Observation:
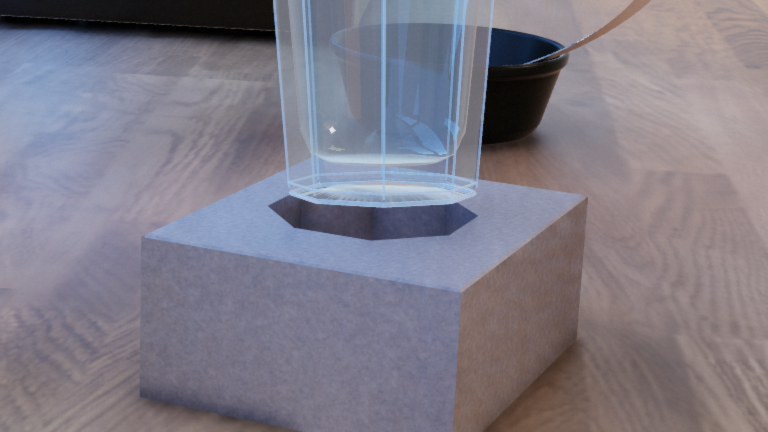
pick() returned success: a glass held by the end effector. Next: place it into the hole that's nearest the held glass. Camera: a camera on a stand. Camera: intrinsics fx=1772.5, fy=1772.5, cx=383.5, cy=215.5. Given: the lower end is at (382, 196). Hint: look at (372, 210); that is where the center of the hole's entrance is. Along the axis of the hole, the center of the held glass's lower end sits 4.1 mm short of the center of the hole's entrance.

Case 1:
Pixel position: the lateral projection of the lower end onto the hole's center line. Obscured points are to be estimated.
(373, 198)
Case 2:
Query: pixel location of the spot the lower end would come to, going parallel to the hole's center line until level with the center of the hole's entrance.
(382, 208)
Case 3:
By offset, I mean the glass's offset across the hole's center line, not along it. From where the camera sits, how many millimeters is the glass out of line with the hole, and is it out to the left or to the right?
3 mm, to the right
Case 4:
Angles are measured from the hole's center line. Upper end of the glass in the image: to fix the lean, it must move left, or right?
right
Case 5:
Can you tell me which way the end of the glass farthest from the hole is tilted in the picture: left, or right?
Left
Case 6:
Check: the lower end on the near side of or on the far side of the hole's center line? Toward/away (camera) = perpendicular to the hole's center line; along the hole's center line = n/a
Far side
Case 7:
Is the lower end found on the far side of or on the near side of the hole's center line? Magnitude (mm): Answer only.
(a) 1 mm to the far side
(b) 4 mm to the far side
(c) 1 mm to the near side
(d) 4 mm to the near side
b
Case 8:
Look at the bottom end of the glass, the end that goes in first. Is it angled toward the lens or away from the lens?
toward
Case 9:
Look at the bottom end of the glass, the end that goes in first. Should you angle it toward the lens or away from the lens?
away
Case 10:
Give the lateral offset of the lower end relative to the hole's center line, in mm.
5 mm
